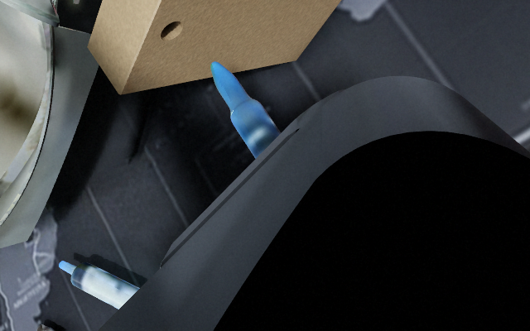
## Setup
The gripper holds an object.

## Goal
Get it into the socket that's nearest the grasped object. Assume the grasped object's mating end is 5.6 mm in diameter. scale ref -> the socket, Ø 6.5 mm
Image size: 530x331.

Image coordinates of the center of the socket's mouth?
(172, 31)

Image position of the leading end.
(212, 63)

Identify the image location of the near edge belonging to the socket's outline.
(167, 25)

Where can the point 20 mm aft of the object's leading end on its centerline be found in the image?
(258, 125)

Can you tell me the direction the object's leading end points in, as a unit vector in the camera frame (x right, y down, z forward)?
[-0.57, -0.79, 0.23]

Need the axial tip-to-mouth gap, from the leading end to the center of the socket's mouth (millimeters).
12.1 mm

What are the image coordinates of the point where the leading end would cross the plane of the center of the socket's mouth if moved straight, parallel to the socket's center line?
(186, 28)

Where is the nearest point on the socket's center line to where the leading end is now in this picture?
(198, 67)

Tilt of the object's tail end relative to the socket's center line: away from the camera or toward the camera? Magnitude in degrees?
away, 0.3°

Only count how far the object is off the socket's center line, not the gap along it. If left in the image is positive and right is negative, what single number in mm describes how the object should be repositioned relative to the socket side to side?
+3.4 mm

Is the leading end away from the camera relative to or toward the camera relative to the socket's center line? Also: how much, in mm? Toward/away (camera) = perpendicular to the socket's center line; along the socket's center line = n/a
away, 2.9 mm

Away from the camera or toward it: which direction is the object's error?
Away from the camera.
